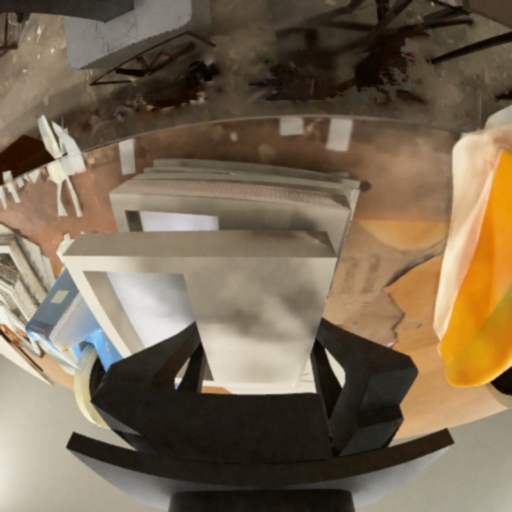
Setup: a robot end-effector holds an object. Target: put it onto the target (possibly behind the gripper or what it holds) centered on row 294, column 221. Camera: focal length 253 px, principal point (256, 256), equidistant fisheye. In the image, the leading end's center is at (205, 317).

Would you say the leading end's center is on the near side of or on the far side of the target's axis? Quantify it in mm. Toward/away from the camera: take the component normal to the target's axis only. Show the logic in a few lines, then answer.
Leading end at (205, 317), target at (221, 294)
Gap along the axis ≈ 9.6 mm
Pushed straight on, it lands at (209, 305)
Its miss has a component of 14.5 px to the far side
Scale that way ≈ 1.1 px/mm
Offset = 14.5 / 1.1 = 13.2 mm
Answer: far side, 13.2 mm

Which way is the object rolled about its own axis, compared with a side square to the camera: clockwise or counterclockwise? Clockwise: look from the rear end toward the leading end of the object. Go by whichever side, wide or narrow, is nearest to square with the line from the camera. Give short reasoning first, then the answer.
Across its leading end, its midline runs from (116, 310) to (308, 317)
Square to the camera, that would run from (110, 294) to (301, 333)
So it's rolled about 15° counterclockwise
Answer: counterclockwise

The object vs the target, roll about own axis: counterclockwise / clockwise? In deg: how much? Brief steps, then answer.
Across its leading end, its midline runs from (116, 310) to (308, 317)
Matched to the target, that would run from (115, 308) to (308, 320)
So it's rolled about 2° counterclockwise
Answer: counterclockwise, 2 deg
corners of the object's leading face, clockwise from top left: (80, 233), (326, 231), (296, 365), (144, 357)
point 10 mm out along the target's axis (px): (217, 307)
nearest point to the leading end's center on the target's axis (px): (217, 306)
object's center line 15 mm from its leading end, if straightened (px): (198, 337)
